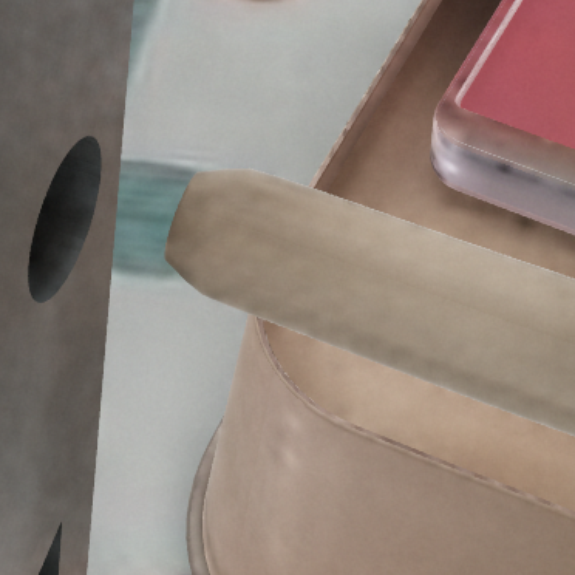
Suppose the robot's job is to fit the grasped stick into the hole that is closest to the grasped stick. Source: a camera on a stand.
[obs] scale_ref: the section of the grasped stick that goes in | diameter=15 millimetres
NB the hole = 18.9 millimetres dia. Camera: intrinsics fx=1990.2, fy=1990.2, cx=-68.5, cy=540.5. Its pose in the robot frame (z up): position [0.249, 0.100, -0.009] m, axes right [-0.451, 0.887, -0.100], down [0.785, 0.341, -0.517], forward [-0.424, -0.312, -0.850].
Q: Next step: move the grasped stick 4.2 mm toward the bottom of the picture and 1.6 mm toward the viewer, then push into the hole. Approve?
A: No. Tilt the grasped stick's tail end 4.5 degrees toward the viewer, pivoting on its leading end. Then make that move, and slide it straight in.
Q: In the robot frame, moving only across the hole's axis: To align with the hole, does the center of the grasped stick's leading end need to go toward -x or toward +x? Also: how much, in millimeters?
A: +x, 4.3 mm
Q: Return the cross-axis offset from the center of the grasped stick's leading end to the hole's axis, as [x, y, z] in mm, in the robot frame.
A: [4.3, 0.0, -1.3]
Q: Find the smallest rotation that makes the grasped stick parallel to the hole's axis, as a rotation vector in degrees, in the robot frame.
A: [5, 0, -1]
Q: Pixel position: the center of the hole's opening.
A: [65, 220]
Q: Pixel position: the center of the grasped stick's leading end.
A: [182, 216]
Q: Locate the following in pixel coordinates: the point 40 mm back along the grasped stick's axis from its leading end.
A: [542, 343]
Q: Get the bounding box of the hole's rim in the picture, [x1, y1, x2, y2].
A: [28, 136, 101, 303]
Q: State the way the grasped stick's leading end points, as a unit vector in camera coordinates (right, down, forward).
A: [-0.90, -0.37, 0.23]
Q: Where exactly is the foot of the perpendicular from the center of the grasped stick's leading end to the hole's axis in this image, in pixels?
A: [166, 252]
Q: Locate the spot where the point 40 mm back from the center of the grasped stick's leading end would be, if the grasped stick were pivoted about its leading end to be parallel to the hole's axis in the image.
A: [547, 330]
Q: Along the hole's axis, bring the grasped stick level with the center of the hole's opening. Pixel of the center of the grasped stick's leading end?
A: [81, 184]
